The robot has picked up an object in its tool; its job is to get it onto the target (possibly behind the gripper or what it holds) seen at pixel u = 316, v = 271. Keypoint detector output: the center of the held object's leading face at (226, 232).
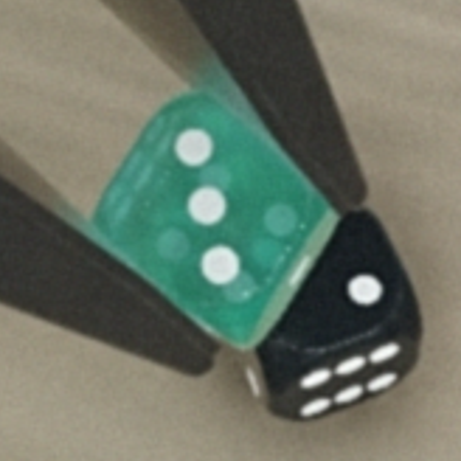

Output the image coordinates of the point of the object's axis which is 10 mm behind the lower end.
(213, 213)
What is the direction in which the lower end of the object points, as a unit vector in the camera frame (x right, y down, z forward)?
[0.16, 0.23, 0.96]
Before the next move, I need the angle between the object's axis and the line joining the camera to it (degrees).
9.3
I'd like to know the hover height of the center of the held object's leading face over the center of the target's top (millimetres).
11.0
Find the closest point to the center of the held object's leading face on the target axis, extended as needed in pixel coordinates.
(317, 206)
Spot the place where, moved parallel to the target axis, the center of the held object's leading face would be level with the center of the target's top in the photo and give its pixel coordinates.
(231, 295)
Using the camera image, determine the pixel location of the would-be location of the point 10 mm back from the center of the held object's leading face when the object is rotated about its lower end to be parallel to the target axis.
(222, 167)
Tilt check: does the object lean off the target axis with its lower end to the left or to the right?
Right
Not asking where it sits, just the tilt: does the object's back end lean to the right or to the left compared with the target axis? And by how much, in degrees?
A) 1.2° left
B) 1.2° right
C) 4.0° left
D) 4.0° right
C
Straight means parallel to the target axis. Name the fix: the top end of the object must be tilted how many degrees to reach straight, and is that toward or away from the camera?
19.8 degrees away from the camera
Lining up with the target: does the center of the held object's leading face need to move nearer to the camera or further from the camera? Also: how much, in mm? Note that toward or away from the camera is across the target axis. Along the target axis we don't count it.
2.0 mm further
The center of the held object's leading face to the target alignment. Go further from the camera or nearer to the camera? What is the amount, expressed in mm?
2.0 mm further
